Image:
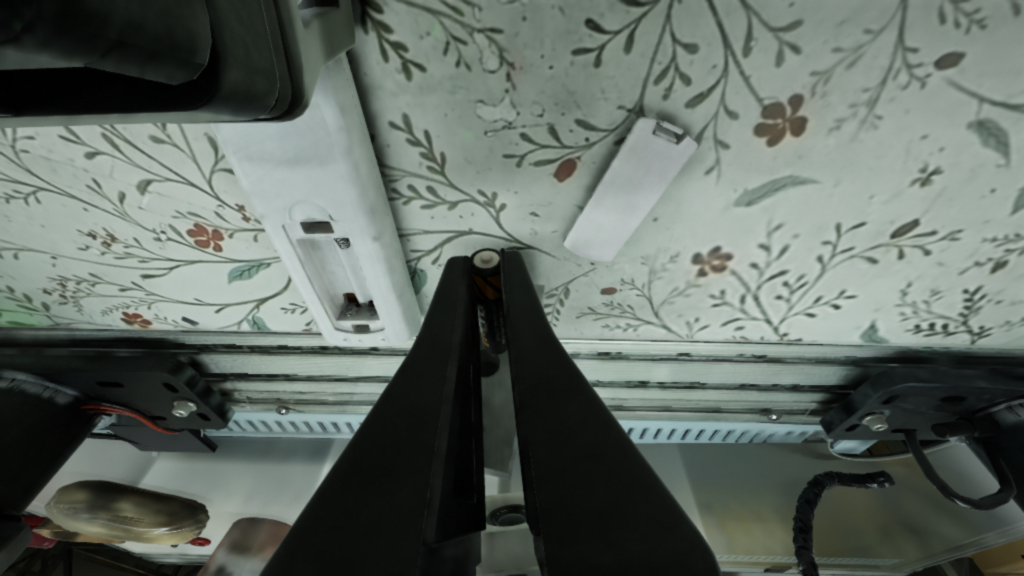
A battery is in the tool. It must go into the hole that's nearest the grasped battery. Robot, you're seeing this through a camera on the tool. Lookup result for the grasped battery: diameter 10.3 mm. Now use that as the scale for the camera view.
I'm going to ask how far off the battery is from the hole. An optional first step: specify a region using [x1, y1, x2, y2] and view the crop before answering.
[440, 300, 570, 430]
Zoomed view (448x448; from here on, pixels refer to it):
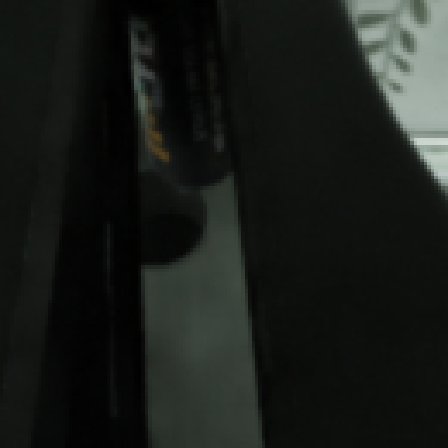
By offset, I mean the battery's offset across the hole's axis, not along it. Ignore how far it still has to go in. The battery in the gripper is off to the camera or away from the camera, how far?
Away from the camera, 2.4 mm.
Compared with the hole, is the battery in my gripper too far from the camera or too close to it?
It's too far from the camera.
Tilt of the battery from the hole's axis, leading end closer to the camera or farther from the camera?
closer
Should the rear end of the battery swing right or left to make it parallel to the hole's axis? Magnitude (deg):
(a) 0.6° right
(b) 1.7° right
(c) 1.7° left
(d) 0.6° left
c
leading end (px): (196, 151)
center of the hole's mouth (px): (155, 216)
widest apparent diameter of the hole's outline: 103 px
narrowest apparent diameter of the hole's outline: 95 px
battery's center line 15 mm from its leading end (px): (186, 67)
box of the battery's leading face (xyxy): [149, 112, 244, 193]
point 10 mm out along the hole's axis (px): (146, 180)
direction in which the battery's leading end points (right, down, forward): [0.04, 0.67, 0.74]
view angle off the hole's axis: 22.7°
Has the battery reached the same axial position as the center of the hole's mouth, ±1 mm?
no
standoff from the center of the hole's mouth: 9.2 mm
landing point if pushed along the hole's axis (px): (202, 185)
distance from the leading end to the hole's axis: 6.3 mm
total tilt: 8.5°
